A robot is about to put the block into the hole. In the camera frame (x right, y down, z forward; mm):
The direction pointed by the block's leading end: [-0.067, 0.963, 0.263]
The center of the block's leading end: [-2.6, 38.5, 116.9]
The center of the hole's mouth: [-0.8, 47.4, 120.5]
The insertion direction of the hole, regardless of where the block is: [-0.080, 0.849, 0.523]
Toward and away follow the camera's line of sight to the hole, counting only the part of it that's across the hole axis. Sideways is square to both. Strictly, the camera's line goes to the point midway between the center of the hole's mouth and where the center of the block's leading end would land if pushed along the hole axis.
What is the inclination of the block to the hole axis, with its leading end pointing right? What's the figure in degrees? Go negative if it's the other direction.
2

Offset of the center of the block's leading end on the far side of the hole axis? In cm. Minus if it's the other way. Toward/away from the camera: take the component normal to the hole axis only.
0.1

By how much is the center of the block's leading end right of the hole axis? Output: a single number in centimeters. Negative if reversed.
-0.3

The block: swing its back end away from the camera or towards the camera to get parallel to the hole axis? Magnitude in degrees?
Towards, 16°
